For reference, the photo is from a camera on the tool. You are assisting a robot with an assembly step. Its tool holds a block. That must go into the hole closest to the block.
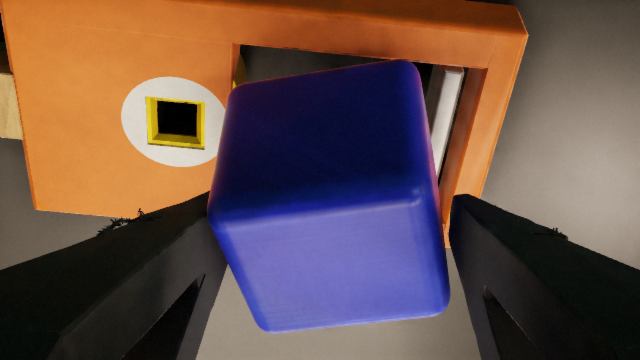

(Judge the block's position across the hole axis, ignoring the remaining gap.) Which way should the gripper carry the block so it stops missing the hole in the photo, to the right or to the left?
It should carry it to the right.
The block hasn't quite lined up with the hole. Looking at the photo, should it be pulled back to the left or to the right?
It should be pulled back to the right.
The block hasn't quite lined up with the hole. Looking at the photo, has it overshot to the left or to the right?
It has overshot to the left.
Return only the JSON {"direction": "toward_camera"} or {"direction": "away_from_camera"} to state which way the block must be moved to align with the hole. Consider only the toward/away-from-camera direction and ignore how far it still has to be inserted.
{"direction": "away_from_camera"}
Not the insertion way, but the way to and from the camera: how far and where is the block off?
4.2 mm too close to the camera
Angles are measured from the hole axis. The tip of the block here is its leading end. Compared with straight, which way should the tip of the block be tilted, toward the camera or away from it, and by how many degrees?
Away from the camera, 6°
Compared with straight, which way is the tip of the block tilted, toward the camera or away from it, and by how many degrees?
Toward the camera, 6°
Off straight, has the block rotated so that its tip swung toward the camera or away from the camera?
Toward the camera
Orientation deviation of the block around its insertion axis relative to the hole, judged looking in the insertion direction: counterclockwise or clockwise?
counterclockwise
